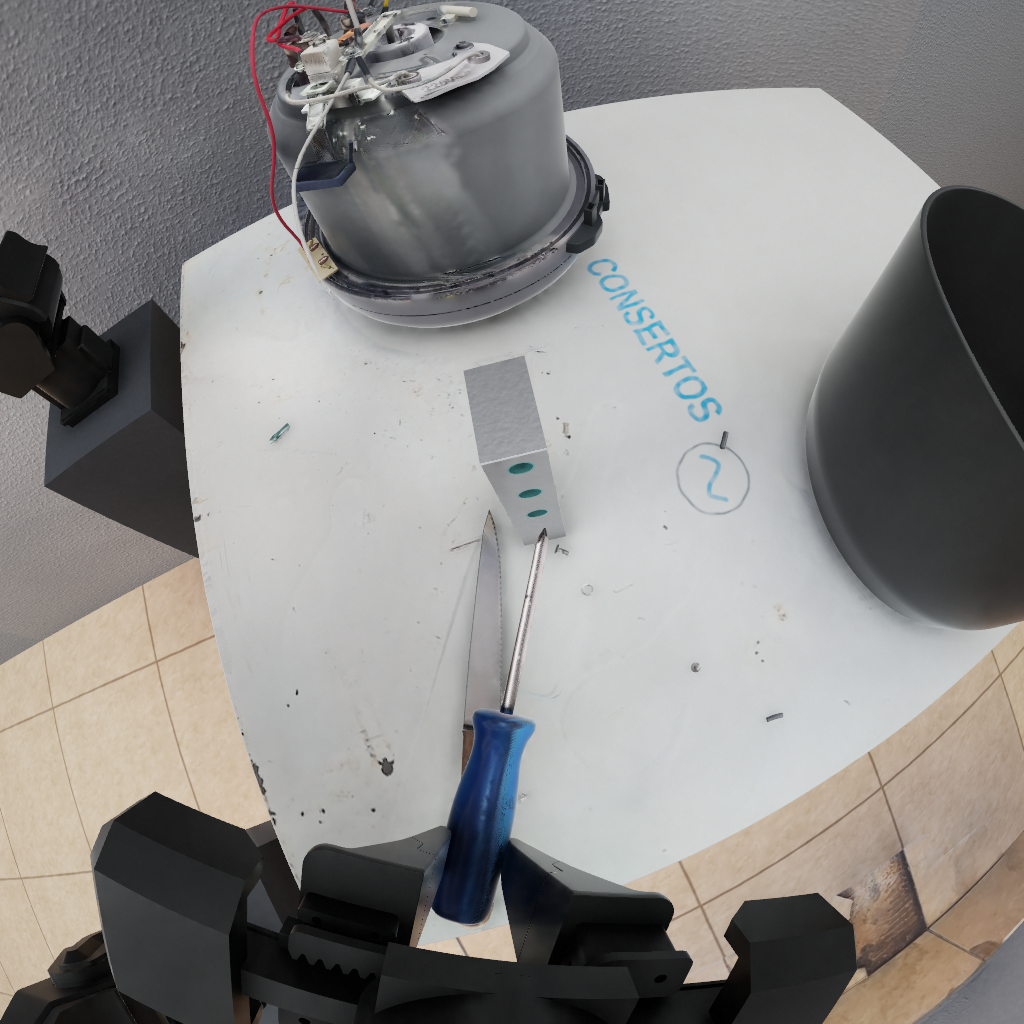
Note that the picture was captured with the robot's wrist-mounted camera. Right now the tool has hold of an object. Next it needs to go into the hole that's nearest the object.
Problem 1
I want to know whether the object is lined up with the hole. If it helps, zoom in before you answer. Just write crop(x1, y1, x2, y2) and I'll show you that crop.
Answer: crop(480, 460, 630, 610)
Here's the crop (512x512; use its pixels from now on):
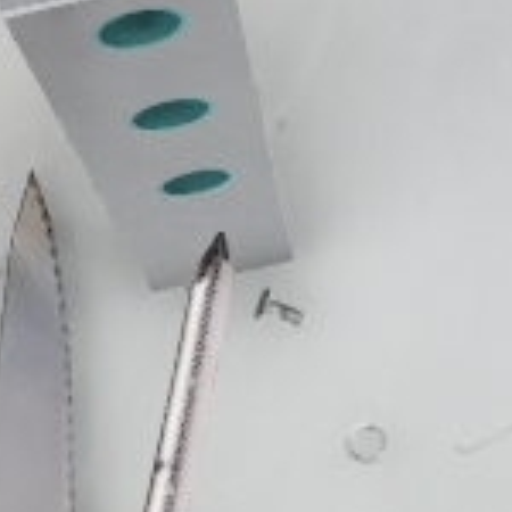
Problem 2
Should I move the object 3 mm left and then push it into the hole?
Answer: No. Tilt the object's rear end 23 degrees right, pivoting on its leading end. Then make that move, and slide it straight in.
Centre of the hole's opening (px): [171, 114]
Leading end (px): [222, 233]
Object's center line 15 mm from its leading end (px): [195, 364]
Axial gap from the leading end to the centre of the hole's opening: 15 mm
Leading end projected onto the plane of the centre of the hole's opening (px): [195, 110]
